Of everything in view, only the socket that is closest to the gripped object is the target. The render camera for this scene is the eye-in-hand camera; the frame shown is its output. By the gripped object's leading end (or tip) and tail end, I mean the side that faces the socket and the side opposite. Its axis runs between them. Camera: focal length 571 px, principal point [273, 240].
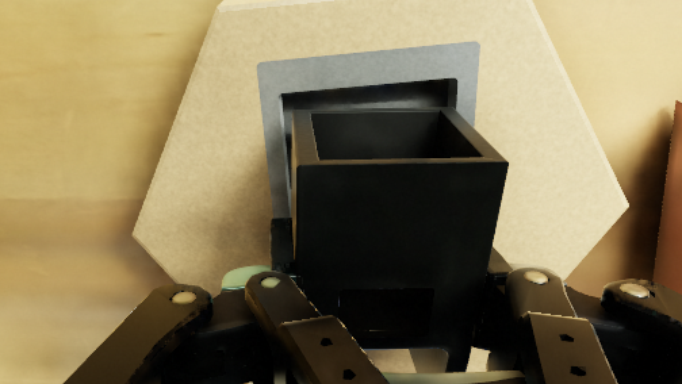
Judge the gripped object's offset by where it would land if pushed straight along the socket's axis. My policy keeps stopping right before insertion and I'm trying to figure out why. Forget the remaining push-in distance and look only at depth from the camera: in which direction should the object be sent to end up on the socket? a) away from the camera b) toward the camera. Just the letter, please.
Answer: b
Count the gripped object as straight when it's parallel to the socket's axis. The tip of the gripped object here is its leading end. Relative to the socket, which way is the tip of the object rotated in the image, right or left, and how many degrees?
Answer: Left, 4 degrees
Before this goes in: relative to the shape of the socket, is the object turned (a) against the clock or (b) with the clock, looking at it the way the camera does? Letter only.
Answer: b
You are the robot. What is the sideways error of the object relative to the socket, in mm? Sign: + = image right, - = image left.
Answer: -2.5 mm
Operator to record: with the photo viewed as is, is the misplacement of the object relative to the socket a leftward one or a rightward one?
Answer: Leftward
